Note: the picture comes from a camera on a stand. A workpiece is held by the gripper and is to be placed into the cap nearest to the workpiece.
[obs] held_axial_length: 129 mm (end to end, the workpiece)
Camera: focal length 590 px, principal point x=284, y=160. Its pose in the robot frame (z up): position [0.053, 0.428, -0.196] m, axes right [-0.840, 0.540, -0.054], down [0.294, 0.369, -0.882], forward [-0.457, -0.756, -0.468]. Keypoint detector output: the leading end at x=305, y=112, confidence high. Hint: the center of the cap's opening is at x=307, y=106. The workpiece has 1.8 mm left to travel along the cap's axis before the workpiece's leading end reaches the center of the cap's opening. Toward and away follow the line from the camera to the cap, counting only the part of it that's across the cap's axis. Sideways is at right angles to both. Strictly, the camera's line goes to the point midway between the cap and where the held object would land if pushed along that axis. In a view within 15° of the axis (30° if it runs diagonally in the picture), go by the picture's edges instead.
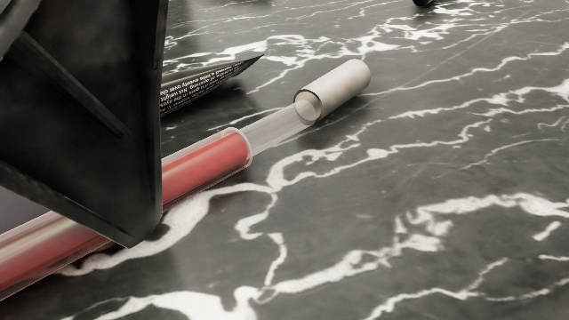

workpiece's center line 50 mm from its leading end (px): x=208, y=162
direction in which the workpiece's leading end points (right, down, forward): [0.67, -0.38, 0.64]
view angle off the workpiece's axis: 46°
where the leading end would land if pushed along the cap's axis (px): x=308, y=111
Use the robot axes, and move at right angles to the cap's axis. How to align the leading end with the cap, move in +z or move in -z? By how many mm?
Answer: +z, 2 mm
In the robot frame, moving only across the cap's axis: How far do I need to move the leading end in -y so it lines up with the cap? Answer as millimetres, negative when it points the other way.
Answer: 0
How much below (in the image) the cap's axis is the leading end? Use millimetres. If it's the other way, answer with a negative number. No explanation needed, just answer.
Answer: 2
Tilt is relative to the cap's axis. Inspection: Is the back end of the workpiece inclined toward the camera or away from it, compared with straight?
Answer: The back end is inclined 6° away from the camera.
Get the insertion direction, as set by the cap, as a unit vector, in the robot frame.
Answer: [-0.92, -0.38, 0.00]
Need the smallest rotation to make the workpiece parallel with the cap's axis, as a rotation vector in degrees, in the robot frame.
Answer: [0, 0, 7]
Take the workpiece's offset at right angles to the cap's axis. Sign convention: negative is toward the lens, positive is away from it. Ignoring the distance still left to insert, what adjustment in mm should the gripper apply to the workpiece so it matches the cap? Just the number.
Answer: -1
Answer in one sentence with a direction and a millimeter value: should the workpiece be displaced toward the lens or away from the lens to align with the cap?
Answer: It should be displaced 1 mm toward the lens.
